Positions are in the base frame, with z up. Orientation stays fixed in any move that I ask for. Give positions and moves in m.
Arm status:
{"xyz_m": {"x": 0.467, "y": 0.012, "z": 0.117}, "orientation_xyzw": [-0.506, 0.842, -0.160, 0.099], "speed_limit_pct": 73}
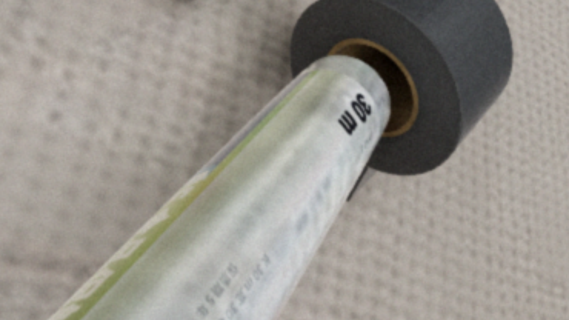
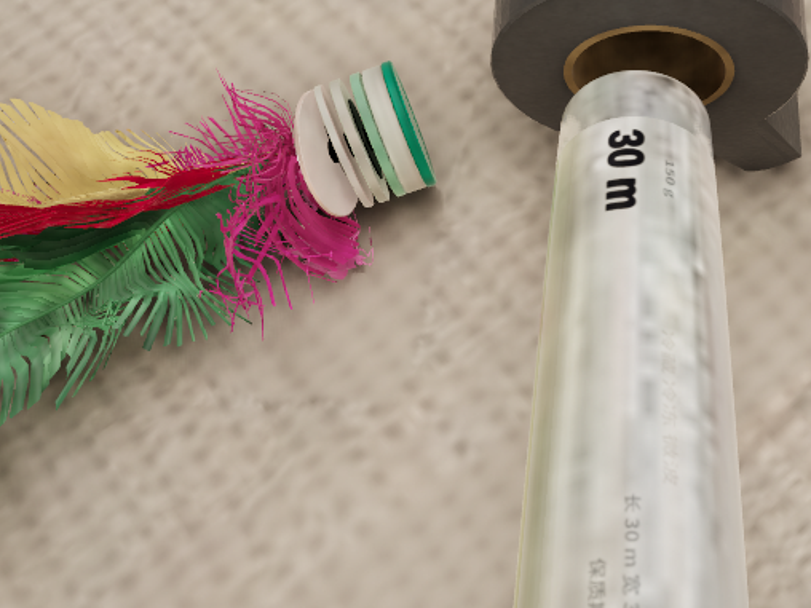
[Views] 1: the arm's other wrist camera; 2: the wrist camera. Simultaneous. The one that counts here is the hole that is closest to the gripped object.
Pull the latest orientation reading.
[-0.506, 0.842, -0.160, 0.099]
